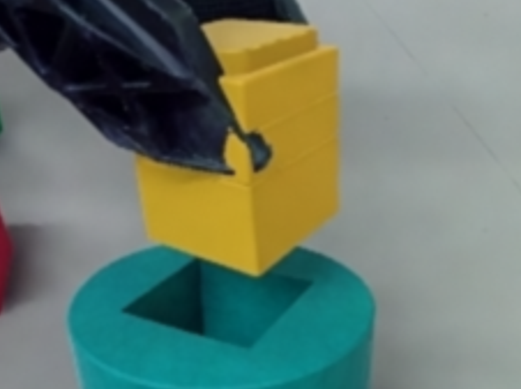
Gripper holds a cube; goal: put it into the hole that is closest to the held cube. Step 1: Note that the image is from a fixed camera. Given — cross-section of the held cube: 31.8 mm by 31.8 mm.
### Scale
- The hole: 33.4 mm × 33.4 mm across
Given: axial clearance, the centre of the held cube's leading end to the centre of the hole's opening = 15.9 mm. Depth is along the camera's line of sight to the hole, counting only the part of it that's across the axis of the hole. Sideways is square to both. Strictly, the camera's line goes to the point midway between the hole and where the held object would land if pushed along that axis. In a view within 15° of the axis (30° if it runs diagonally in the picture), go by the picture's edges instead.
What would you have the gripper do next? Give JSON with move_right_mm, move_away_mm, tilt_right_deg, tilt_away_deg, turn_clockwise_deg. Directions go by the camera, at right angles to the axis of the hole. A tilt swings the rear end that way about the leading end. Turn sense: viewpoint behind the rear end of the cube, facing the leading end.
{"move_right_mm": -6.1, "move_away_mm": -3.9, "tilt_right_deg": 5, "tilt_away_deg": 7, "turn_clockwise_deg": -9}
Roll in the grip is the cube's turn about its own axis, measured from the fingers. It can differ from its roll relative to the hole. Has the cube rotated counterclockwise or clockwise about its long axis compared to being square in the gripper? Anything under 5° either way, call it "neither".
clockwise
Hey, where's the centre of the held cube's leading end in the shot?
(244, 224)
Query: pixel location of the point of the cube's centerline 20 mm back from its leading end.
(237, 140)
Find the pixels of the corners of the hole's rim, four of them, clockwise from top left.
(119, 311), (198, 256), (314, 281), (249, 349)
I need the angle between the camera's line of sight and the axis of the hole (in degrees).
62
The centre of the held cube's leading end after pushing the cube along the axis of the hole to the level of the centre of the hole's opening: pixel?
(245, 287)
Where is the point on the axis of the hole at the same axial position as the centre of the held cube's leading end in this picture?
(217, 230)
